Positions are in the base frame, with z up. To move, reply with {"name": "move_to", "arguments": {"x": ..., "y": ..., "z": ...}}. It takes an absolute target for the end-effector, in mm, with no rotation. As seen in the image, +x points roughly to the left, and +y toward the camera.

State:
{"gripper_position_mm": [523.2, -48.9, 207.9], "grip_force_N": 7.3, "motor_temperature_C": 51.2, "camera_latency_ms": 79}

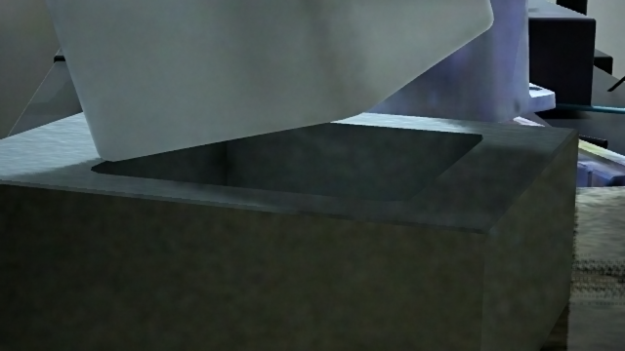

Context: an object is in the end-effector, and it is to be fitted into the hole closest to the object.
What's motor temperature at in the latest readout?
51.2 C
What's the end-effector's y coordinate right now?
-48.9 mm
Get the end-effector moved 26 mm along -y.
{"name": "move_to", "arguments": {"x": 523.2, "y": -74.9, "z": 207.9}}
